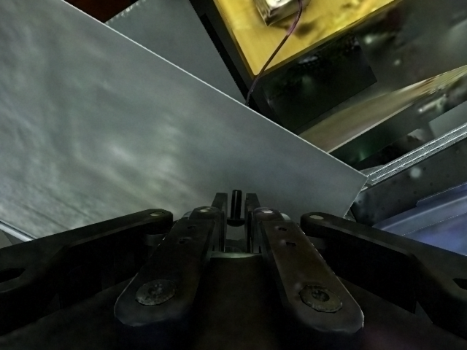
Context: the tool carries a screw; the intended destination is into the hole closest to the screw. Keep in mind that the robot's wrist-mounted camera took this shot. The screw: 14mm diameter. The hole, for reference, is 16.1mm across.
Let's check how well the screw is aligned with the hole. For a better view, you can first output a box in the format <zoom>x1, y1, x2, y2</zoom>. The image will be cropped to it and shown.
<zoom>180, 160, 280, 260</zoom>
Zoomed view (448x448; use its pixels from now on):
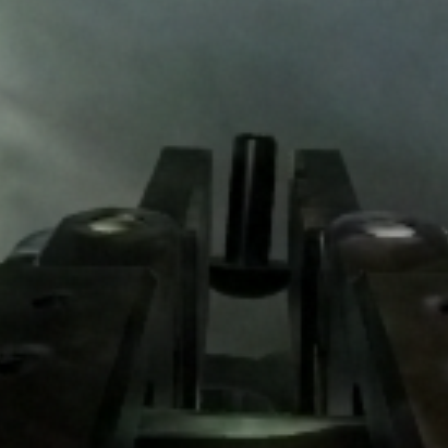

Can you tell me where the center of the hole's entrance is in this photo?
[217, 414]

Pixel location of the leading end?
[244, 295]

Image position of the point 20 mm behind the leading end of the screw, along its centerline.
[254, 146]

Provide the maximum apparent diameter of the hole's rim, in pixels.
120 px

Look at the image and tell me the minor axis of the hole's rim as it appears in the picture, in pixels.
54 px

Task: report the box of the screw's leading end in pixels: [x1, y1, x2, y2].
[201, 288, 287, 303]

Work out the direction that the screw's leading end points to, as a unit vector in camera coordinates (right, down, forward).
[-0.07, 1.00, -0.06]

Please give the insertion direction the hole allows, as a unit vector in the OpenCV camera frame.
[-0.07, 0.99, 0.11]

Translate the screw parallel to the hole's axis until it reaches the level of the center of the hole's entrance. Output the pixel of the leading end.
[235, 415]

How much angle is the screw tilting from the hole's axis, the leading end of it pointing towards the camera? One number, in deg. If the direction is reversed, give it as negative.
10

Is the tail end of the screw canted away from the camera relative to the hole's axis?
Yes

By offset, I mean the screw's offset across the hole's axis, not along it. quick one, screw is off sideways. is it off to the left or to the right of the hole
to the right

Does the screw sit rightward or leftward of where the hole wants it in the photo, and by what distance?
Rightward, 2.3 mm
